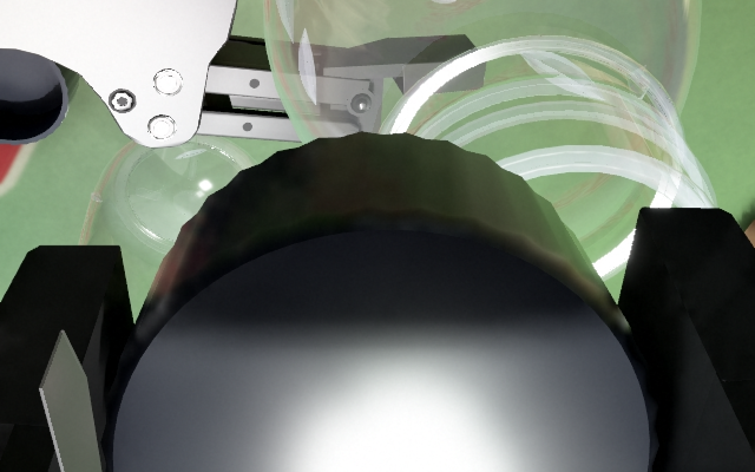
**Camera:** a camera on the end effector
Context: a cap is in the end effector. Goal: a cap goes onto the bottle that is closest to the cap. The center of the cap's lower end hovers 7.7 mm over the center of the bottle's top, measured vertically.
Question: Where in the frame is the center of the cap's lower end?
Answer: (375, 348)
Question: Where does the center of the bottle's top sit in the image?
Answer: (560, 300)
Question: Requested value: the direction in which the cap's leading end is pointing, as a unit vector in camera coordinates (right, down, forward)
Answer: [-0.04, -0.39, 0.92]
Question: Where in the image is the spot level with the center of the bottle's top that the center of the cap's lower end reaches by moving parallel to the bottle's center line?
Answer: (372, 293)
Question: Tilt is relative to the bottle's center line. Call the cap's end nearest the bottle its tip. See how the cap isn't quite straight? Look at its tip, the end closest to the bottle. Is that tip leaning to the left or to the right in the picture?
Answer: Left
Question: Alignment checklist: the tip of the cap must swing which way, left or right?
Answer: right
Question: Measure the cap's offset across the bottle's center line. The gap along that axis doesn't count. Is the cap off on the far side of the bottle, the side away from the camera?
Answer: No
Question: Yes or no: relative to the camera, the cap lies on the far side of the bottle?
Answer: No
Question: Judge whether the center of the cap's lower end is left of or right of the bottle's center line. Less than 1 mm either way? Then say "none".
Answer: left
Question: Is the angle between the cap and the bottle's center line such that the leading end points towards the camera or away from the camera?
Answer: away
